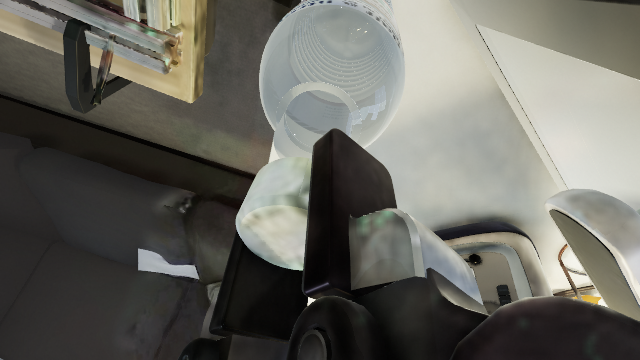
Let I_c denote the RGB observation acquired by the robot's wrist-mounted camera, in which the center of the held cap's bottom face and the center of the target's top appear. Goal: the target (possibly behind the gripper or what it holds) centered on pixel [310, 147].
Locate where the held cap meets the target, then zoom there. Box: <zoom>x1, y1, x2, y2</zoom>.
<zoom>210, 100, 400, 290</zoom>
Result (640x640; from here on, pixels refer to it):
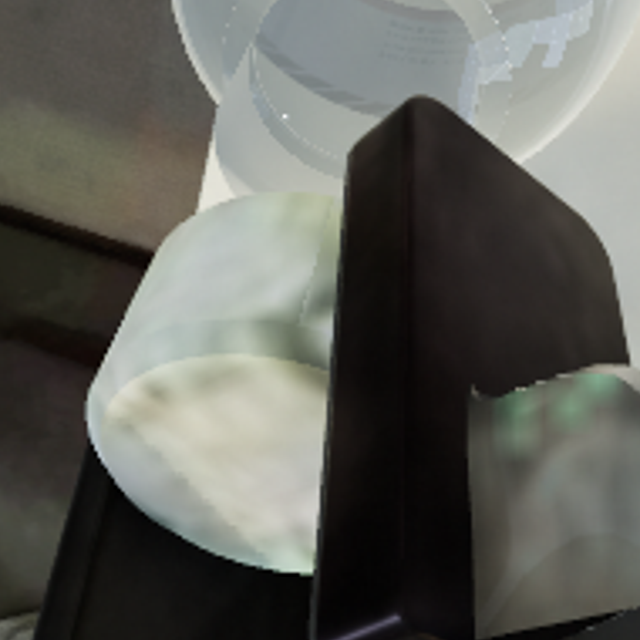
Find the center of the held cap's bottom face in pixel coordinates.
(314, 330)
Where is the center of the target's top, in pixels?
(339, 159)
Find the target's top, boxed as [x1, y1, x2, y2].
[213, 40, 469, 257]
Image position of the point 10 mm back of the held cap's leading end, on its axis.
(287, 430)
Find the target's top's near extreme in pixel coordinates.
(372, 46)
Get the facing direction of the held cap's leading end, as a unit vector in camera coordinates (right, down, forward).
[0.14, -0.66, 0.74]
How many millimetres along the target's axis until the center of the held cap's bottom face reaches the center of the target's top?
18.9 mm
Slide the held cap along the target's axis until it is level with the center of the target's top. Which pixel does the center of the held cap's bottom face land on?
(355, 186)
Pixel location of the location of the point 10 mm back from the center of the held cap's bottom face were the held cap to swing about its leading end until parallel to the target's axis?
(285, 430)
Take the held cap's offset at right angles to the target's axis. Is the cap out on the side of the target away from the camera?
Yes
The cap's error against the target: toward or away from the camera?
Away
